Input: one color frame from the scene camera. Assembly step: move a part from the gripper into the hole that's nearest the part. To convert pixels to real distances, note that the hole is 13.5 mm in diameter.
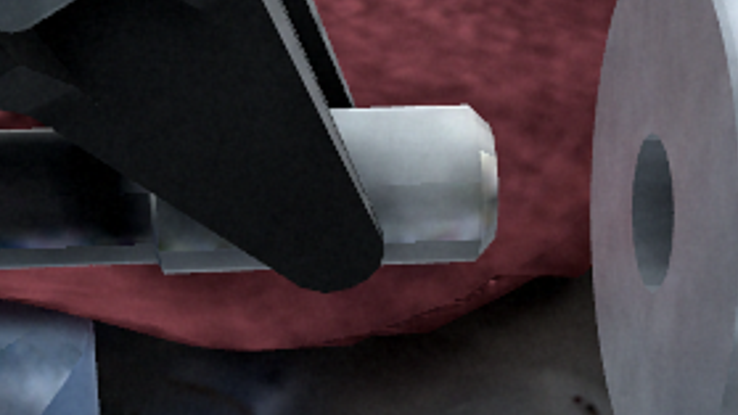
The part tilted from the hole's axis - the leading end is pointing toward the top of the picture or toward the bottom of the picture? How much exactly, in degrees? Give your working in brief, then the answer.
Leading end at (489, 182)
30 mm back along its center line: (122, 195)
If it were straight, that would be at (122, 180)
The difference has a component of 15.2 px toward the bottom of the picture
At about 12.36 px/mm, that's 15.2 / 12.36 = 1.2 mm
Its back end leans asin(1.2 / 30) = 2° that way, so its leading end points toward the top of the picture
Answer: Up, 2 deg
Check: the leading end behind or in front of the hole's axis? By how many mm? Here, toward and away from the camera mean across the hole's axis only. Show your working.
Leading end at (489, 182), hole at (651, 212)
Gap along the axis ≈ 14.5 mm
Pushed straight in, it lands at (658, 183)
Its miss has a component of 7.1 px toward the viewer
Scale that way ≈ 3.15 px/mm
Offset = 7.1 / 3.15 = 2.3 mm
Answer: In front, 2.3 mm
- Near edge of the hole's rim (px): (674, 213)
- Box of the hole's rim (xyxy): [631, 132, 674, 292]
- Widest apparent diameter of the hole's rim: 160 px
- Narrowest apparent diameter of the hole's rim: 42 px
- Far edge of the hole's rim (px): (631, 211)
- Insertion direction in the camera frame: [0.99, 0.01, 0.11]
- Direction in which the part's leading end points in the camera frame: [0.99, -0.03, 0.10]
